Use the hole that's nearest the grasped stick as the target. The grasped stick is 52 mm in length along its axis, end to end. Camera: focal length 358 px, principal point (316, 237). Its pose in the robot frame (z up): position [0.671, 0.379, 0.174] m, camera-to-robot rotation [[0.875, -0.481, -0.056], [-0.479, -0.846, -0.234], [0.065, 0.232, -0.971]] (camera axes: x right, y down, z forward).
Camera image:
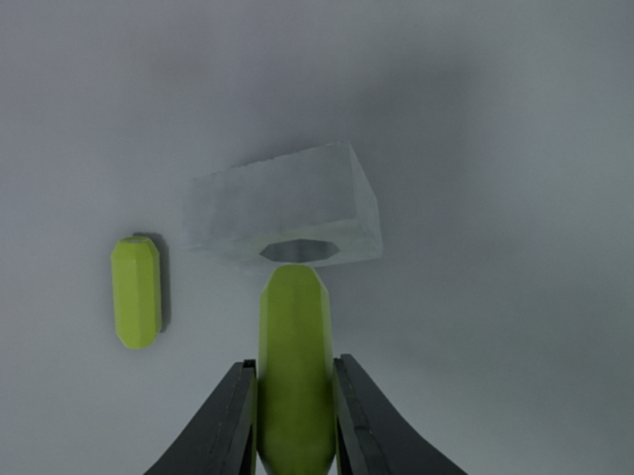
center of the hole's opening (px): (300, 252)
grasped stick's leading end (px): (293, 272)
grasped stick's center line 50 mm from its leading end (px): (298, 468)
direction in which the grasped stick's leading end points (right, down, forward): [-0.05, -0.87, 0.49]
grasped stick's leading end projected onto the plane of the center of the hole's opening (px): (293, 254)
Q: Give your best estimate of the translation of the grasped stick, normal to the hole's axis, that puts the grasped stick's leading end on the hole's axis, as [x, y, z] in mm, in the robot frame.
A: [2.4, -0.2, 1.4]
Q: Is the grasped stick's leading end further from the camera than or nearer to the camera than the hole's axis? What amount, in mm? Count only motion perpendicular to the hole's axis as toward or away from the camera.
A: further, 2 mm
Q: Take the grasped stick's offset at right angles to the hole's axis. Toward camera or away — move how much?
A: 2 mm toward the camera.
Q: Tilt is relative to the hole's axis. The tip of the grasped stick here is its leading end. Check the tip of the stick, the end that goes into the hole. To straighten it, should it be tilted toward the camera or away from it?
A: Toward the camera
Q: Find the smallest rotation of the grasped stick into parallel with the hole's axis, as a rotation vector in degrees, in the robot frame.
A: [9, -4, 1]
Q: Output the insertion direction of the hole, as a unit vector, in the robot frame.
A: [0.38, 0.75, -0.54]
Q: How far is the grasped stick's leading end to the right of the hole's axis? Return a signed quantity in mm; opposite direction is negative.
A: -2
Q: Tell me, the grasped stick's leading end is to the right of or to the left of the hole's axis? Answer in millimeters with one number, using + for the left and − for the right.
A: 2
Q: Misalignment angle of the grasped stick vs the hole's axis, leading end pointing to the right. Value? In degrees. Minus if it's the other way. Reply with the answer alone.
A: 1
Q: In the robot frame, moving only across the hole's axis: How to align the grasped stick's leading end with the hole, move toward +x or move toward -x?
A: +x
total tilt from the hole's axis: 10 deg
